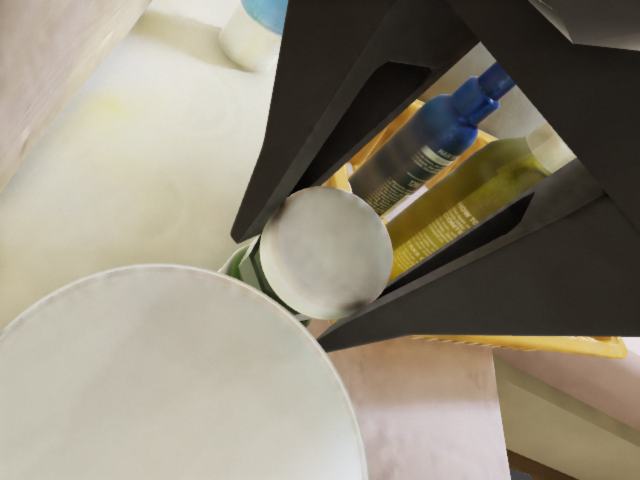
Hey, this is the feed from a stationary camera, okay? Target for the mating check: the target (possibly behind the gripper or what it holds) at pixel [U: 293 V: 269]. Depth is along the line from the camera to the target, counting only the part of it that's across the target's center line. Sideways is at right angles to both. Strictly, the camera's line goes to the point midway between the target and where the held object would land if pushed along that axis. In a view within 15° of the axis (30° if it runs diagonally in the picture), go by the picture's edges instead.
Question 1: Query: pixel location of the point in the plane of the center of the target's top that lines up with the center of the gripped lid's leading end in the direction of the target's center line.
[295, 279]
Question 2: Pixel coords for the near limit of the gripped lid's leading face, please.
[277, 296]
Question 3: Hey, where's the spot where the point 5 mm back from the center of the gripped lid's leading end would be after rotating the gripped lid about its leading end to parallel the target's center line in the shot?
[332, 247]
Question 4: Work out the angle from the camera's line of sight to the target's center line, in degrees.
45°
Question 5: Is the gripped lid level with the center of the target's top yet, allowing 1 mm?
no
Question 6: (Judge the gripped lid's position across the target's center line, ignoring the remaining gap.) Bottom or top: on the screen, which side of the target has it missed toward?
bottom
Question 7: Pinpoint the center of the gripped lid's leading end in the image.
[321, 257]
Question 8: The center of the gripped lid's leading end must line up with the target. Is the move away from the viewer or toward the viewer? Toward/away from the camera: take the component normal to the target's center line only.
away
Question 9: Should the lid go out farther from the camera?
Yes
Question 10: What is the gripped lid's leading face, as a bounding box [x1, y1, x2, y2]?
[259, 199, 378, 319]
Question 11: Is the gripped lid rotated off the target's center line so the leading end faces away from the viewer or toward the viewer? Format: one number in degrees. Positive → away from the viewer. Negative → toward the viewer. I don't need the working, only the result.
16
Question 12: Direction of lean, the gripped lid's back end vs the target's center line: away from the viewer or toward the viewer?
toward
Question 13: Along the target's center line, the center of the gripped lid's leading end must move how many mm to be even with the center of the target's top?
12.5 mm
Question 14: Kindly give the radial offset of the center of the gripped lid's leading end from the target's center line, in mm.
3.2 mm
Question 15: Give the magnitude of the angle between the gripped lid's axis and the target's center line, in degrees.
16°
